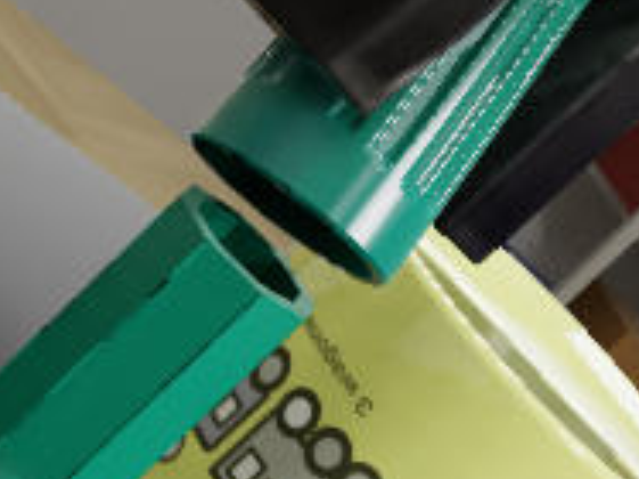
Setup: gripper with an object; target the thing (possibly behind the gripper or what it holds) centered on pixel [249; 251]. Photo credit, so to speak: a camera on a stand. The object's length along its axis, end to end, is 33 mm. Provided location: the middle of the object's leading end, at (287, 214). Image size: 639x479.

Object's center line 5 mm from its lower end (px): (331, 160)
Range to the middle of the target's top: 14.5 cm
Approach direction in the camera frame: [-0.73, 0.68, 0.10]
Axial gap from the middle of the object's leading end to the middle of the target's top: 3.7 mm
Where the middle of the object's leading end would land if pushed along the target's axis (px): (250, 250)
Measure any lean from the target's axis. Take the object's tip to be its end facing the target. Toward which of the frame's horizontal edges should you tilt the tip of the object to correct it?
Toward the top edge
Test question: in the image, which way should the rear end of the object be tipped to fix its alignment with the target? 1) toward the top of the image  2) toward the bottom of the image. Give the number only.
2
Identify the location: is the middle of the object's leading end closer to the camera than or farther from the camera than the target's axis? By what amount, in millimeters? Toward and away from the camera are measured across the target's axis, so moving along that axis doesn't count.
Farther, 0.4 mm
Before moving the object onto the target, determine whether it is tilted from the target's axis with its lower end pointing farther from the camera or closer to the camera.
Closer
